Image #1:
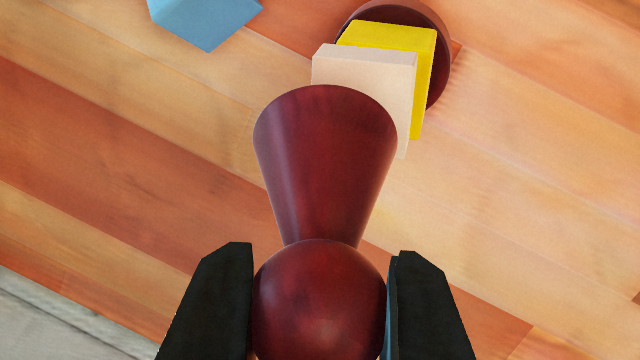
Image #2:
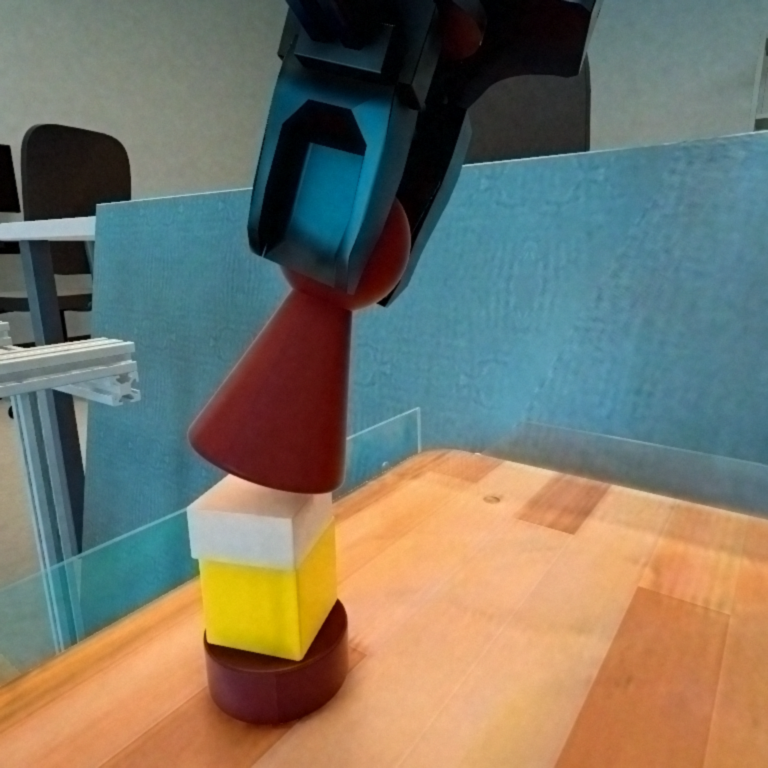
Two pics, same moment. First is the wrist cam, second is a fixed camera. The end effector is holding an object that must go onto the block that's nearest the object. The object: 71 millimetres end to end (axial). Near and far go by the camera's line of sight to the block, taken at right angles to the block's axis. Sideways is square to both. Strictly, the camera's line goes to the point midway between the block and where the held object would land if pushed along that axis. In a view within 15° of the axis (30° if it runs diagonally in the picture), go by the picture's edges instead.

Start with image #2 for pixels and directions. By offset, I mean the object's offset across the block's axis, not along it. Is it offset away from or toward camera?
Toward

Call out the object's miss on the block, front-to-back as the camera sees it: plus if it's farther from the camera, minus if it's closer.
-8.8 mm

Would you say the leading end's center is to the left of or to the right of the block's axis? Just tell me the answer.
Right

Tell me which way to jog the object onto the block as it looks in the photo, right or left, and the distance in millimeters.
Left, 1.4 millimeters

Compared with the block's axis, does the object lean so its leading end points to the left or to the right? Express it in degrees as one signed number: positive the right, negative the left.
-22
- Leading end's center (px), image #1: (325, 139)
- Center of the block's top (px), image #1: (359, 109)
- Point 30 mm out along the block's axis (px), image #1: (339, 152)
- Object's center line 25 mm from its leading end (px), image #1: (322, 208)
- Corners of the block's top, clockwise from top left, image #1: (311, 55), (415, 65), (404, 161), (308, 149)
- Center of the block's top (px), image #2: (263, 488)
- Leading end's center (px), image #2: (266, 458)
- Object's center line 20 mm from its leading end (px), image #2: (294, 383)
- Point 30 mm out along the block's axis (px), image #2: (255, 378)
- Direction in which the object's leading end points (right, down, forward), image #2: [-0.35, 0.93, 0.13]
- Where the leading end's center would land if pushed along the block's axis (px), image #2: (269, 502)
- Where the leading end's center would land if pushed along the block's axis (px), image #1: (333, 123)

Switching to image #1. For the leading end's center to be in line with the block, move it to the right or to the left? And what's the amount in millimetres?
4.8 mm right

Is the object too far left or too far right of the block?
left
